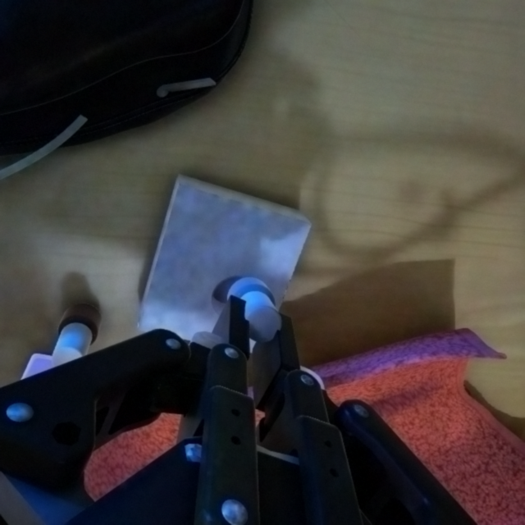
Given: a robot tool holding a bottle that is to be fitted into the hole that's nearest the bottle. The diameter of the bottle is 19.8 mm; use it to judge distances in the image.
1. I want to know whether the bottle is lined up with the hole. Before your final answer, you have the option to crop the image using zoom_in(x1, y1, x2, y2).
zoom_in(120, 210, 330, 420)
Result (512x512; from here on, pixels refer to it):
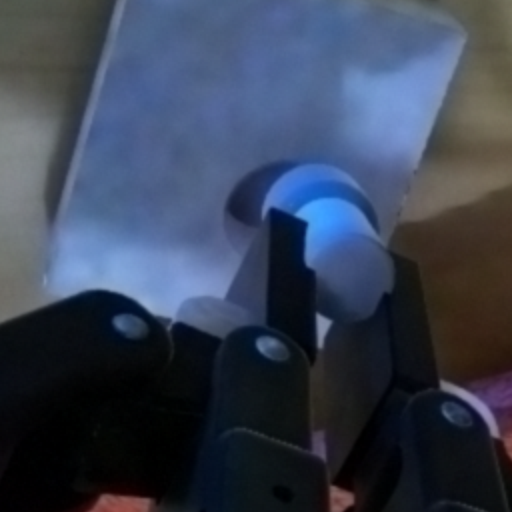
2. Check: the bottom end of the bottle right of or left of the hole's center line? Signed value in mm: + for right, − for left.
+5.8
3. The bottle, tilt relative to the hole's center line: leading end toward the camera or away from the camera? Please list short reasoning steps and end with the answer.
If it were straight, the bottle would be seen about 27° from end-on
It's seen about 16° from end-on
Its back end leans 27 - 16 = 11° toward the camera, so its leading end points away from the camera
=> away
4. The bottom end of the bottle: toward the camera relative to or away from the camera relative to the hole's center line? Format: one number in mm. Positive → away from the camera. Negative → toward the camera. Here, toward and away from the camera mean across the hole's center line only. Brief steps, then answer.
Leading end at [313, 214], hole at [283, 216]
Gap along the axis ≈ 23.9 mm
Pushed straight in, it lands at [295, 165]
Its miss has a component of 44.4 px toward the camera
Scale that way ≈ 4.31 px/mm
Offset = 44.4 / 4.31 = 10.3 mm
=> -10.3
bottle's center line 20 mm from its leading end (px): [329, 241]
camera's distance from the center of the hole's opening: 23.9 cm
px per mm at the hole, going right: 4.7
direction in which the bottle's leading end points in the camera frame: [-0.16, -0.16, 0.97]
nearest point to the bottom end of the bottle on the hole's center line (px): [300, 269]
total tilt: 12°
